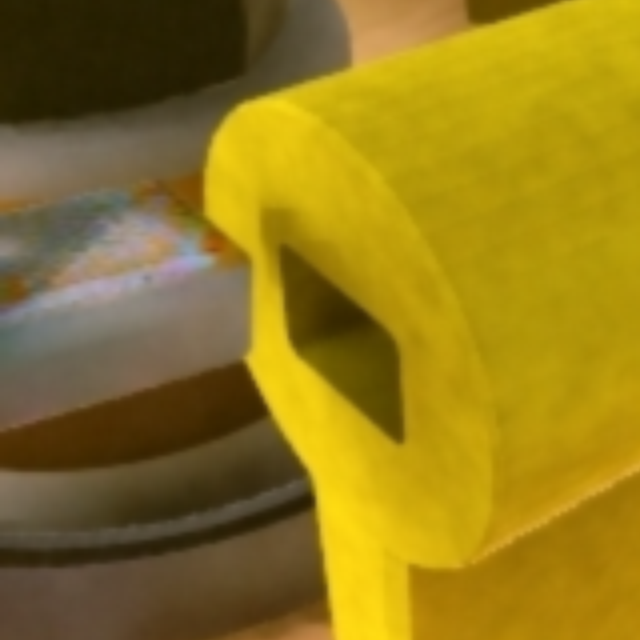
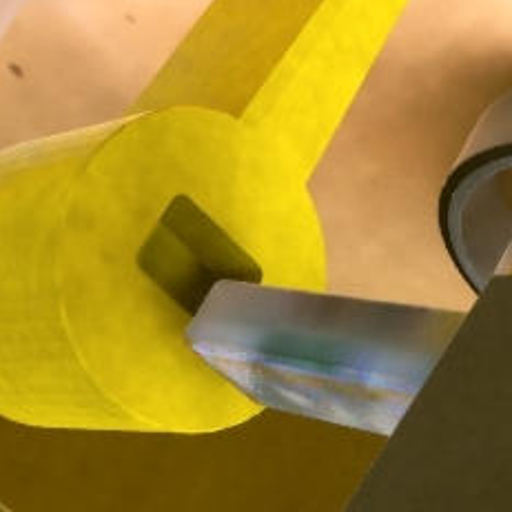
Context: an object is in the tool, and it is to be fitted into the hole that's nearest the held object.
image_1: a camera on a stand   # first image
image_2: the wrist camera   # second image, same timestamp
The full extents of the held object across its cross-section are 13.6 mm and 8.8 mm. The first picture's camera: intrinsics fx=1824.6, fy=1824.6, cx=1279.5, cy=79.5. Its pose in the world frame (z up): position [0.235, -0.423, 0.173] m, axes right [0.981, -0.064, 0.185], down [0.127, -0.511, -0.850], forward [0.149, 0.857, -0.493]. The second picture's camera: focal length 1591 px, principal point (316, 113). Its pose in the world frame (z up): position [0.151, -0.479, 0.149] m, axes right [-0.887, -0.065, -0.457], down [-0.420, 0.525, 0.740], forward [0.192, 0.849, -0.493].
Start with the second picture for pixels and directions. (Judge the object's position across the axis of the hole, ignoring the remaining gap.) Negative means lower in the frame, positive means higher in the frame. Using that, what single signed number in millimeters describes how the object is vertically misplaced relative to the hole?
-9 mm
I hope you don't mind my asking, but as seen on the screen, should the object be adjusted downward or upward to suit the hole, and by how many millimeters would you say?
Upward, 9 mm
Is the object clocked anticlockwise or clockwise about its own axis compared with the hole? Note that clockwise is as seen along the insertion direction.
anticlockwise
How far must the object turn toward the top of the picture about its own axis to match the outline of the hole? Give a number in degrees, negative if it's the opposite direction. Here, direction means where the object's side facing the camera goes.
4.0
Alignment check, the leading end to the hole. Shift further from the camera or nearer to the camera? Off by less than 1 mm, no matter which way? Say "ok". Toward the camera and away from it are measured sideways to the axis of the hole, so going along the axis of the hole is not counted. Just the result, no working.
ok
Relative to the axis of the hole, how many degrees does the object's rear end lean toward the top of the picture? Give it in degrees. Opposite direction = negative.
-7.0
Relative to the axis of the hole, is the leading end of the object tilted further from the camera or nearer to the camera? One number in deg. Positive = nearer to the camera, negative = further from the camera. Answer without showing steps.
-1.9
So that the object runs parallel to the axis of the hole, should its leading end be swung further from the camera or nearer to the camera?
nearer
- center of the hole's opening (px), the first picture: (340, 343)
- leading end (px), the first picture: (212, 265)
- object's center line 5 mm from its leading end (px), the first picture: (135, 284)
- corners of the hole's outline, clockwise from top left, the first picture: (276, 235), (398, 339), (405, 452), (288, 347)
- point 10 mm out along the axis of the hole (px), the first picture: (200, 404)
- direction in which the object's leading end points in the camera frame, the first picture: [0.60, -0.19, 0.78]
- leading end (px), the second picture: (236, 341)
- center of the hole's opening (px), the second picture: (201, 266)
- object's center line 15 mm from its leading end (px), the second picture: (316, 356)
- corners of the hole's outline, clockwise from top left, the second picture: (179, 188), (267, 272), (222, 345), (131, 260)
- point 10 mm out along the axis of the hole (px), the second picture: (252, 261)
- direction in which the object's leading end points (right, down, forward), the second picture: [-0.60, 0.01, 0.80]
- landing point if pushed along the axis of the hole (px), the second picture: (208, 342)
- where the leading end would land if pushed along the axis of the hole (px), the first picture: (289, 236)
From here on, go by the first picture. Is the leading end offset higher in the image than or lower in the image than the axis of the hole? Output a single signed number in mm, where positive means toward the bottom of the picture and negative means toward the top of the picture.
-9
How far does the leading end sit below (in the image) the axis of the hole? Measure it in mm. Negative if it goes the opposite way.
-9
